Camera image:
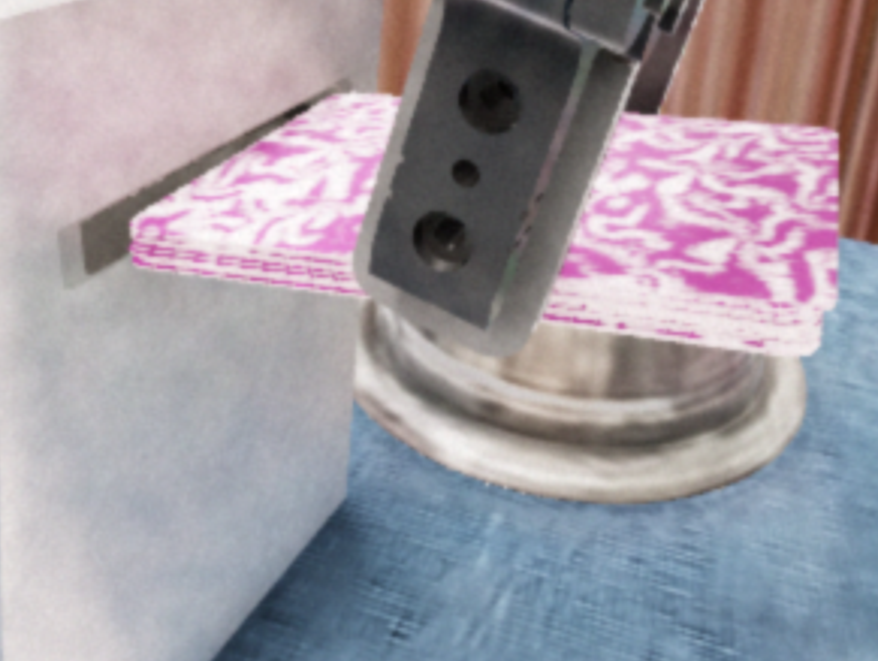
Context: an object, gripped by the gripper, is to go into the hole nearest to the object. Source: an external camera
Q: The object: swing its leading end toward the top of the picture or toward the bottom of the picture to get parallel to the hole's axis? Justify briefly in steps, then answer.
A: Leading end at (244, 163)
50 mm back along its center line: (548, 194)
If it were straight, that would be at (539, 248)
The difference has a component of 54.5 px toward the top of the picture
At about 7.2 px/mm, that's 54.5 / 7.2 = 7.6 mm
Its rear end leans asin(7.6 / 50) = 9° that way, so its leading end points toward the bottom of the picture
So: up
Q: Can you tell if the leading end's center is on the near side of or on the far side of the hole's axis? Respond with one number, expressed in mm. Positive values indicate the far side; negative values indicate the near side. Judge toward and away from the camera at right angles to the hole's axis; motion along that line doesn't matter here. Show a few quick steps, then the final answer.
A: Leading end at (244, 163), hole at (237, 162)
Gap along the axis ≈ 1.6 mm
Pushed straight in, it lands at (235, 160)
Its miss has a component of 2.0 px to the near side
Scale that way ≈ 3.51 px/mm
Offset = 2.0 / 3.51 = 0.6 mm
So: -0.6
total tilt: 9°
